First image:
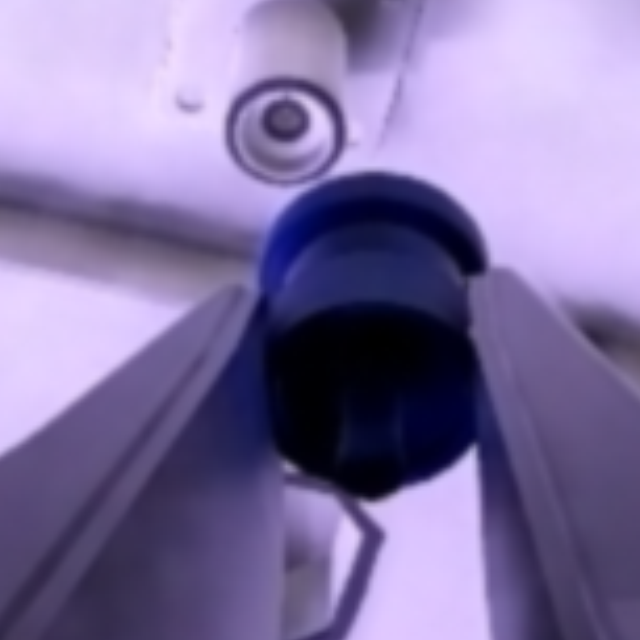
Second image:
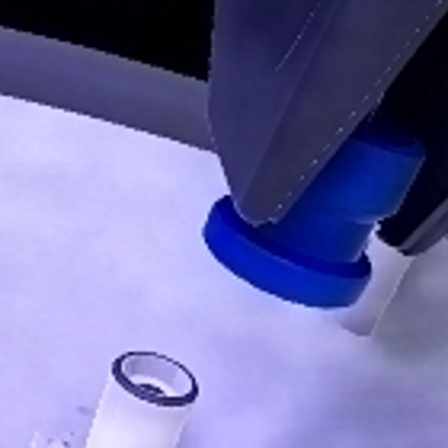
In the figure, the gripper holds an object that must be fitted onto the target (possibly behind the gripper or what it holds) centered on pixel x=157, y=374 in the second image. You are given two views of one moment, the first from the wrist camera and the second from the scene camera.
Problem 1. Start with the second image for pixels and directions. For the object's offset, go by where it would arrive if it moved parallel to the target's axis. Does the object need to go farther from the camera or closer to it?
Closer to the camera, by 1.1 mm.
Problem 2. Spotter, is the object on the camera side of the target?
No
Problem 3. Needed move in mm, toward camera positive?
1.1 mm
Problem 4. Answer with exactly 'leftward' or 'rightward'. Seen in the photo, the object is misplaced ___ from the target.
rightward
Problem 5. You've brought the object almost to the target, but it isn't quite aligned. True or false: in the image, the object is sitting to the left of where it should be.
False
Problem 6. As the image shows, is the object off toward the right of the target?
Yes
